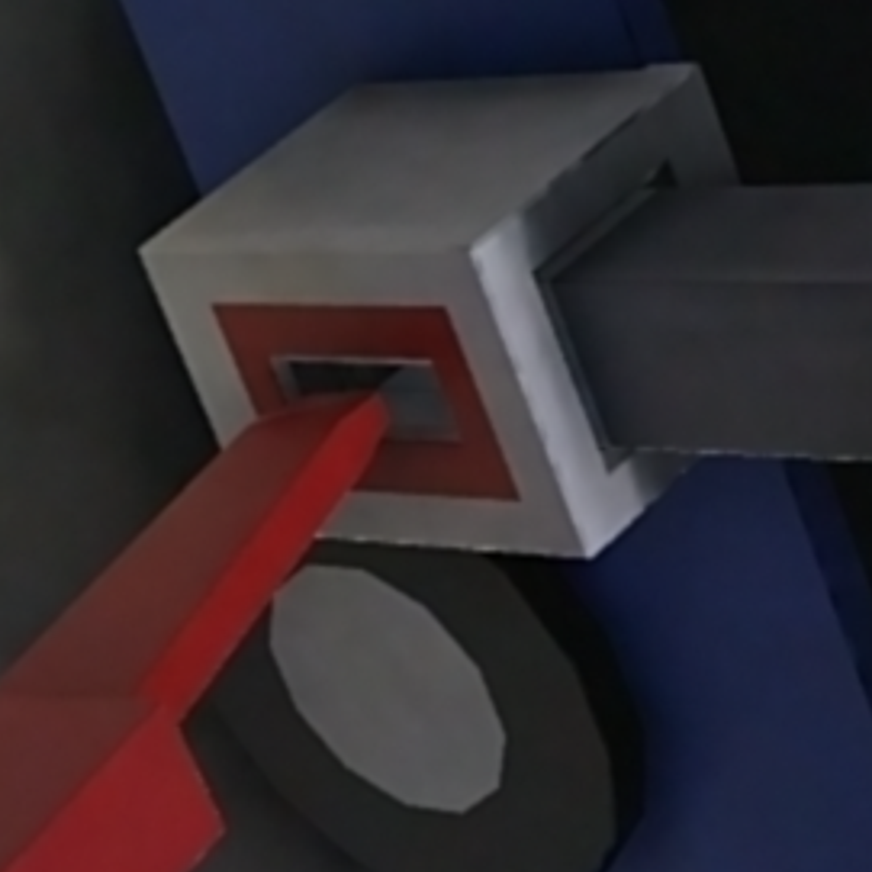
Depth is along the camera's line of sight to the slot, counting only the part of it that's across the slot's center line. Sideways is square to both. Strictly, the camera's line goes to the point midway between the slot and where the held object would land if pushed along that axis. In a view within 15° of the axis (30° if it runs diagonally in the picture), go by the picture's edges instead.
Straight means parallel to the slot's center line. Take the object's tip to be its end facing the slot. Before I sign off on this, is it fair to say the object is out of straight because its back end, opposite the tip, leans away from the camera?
No

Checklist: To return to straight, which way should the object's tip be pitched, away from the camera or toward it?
The tip should be pitched 5° toward the camera.

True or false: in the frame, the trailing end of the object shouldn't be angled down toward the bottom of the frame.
True

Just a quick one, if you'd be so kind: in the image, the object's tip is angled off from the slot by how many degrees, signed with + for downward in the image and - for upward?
-6°
